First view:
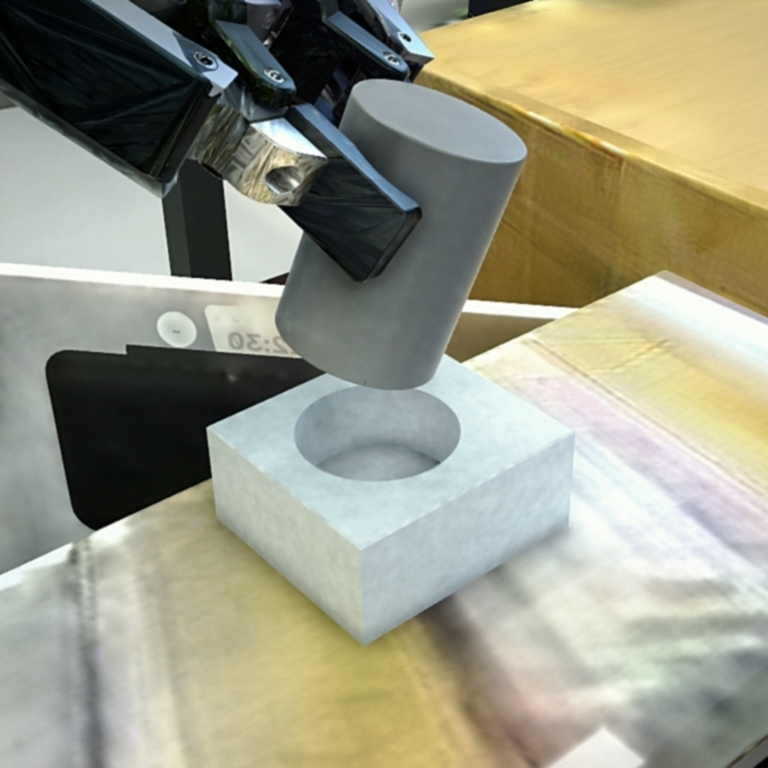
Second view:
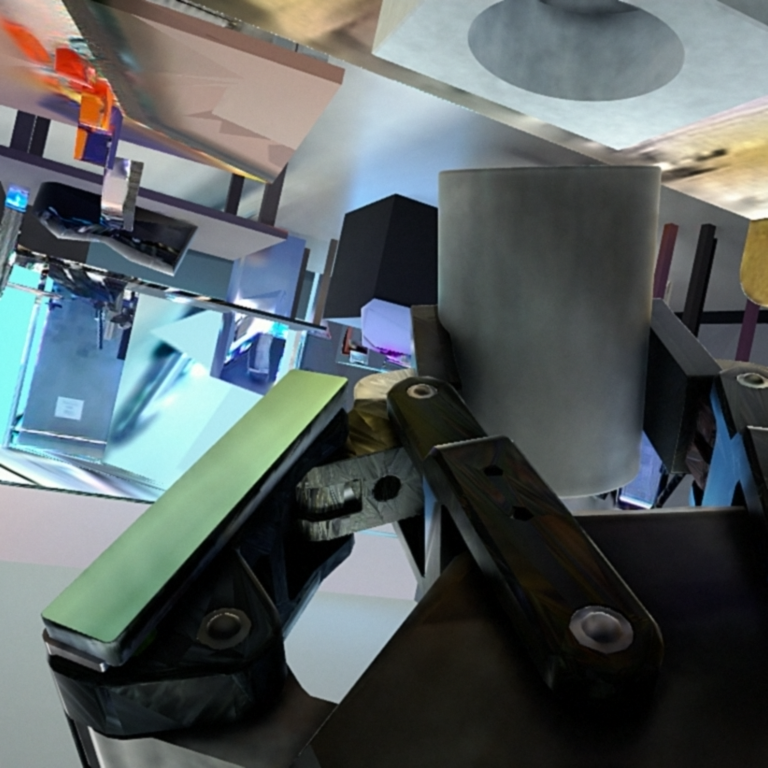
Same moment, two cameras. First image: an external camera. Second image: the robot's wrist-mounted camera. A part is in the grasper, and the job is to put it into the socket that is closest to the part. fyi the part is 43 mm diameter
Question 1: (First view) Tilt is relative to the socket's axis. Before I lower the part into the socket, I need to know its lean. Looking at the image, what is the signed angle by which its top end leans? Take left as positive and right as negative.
-20°
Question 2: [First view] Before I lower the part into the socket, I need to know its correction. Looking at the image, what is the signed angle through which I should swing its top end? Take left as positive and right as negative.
20°
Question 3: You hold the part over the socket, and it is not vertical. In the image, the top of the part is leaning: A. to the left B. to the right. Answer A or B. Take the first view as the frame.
B
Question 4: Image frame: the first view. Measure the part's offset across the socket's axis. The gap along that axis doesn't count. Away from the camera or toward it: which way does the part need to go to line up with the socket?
toward
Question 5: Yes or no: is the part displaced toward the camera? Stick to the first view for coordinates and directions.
No
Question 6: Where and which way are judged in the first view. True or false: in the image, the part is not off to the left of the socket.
False
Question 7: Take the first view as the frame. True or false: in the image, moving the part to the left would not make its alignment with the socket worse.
False
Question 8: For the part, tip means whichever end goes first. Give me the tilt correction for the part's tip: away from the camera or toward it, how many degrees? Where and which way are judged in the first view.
Away from the camera, 3°
